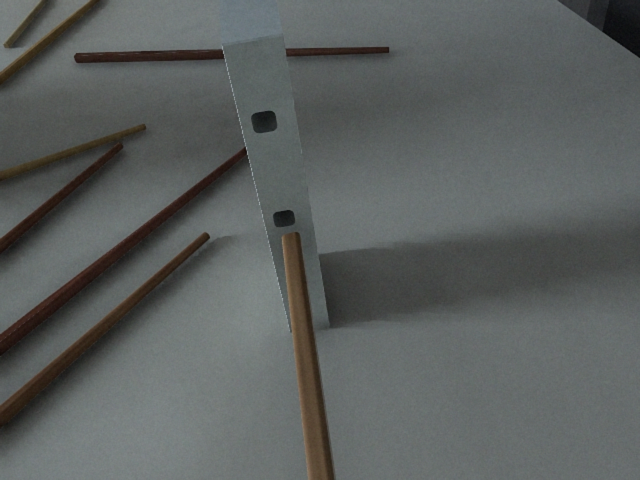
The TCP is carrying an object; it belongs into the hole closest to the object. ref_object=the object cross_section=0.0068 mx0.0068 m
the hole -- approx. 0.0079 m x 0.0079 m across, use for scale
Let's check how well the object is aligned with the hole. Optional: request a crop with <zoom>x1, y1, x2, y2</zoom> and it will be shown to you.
<zoom>230, 180, 350, 300</zoom>
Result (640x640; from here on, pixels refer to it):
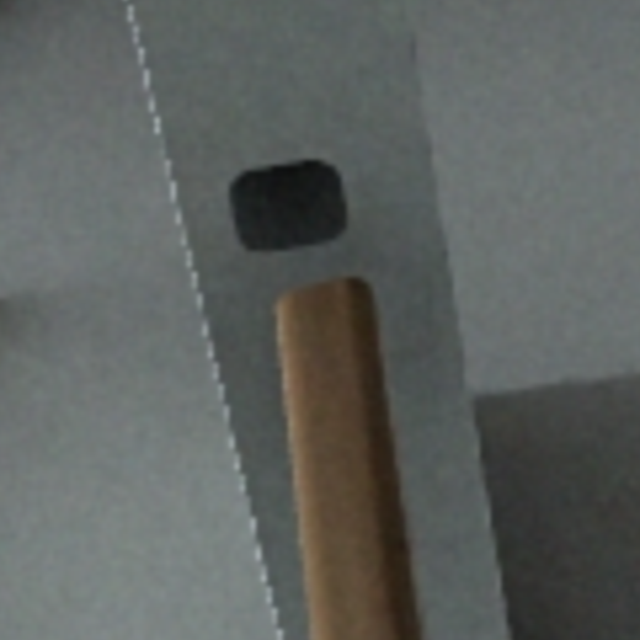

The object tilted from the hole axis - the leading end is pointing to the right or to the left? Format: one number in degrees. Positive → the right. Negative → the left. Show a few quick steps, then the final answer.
Leading end at (329, 309)
20 mm back along its center line: (356, 525)
If it were straight, that would be at (360, 523)
The difference has a component of 4.2 px to the left
At about 15.55 px/mm, that's 4.2 / 15.55 = 0.3 mm
Its tail end leans asin(0.3 / 20) = 1° that way, so its leading end points to the right
Answer: 1

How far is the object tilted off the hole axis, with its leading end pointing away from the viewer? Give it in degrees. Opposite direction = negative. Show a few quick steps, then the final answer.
Leading end at (329, 309)
20 mm back along its center line: (356, 525)
If it were straight, that would be at (360, 523)
The difference has a component of 1.5 px away from the viewer
At about 10.46 px/mm, that's 1.5 / 10.46 = 0.1 mm
Its tail end leans asin(0.1 / 20) = 0° that way
Answer: 0

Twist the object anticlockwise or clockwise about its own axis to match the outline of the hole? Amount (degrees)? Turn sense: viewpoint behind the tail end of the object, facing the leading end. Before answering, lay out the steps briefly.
Across its leading end, its midline runs from (281, 321) to (377, 297)
Matched to the hole, that would run from (280, 317) to (378, 301)
So it's rolled about 6° anticlockwise
Answer: clockwise, 6°

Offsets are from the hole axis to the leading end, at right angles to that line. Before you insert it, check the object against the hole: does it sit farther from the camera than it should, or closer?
Farther

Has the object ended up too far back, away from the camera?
Yes
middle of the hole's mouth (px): (288, 206)
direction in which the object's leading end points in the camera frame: [-0.12, -0.70, 0.71]
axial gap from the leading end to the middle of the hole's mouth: 7.1 mm
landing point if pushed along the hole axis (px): (319, 239)
